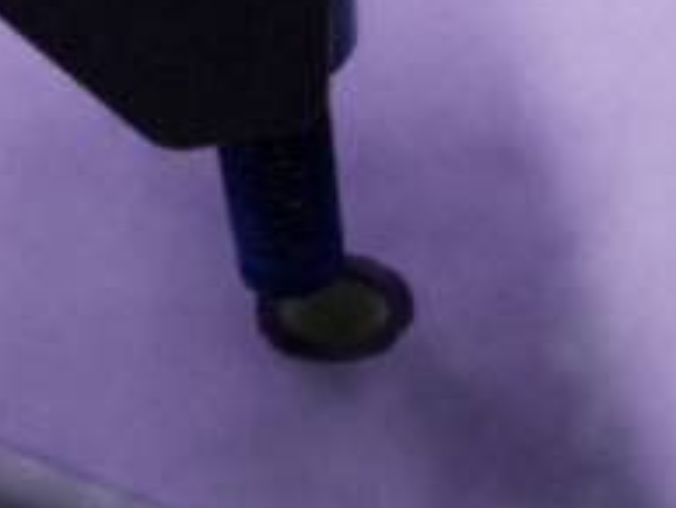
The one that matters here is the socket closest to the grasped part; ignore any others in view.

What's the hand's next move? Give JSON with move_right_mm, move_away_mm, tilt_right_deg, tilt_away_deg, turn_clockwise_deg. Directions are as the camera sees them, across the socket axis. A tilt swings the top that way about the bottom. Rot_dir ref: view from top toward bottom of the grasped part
{"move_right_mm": 3.2, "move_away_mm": -0.1, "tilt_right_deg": 4, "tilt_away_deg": 1, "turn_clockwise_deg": 0}
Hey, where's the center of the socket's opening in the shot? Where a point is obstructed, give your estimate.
(334, 305)
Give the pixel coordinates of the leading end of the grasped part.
(292, 264)
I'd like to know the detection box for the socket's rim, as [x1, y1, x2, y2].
[279, 269, 388, 344]
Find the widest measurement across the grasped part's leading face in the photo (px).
107
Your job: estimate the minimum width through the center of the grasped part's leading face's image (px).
73
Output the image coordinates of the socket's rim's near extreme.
(336, 344)
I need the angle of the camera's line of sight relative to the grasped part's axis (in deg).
47
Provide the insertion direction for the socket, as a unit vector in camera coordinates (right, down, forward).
[-0.10, 0.62, 0.78]
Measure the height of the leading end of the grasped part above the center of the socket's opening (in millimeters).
4.3
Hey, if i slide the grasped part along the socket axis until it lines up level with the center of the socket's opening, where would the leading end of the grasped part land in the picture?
(294, 305)
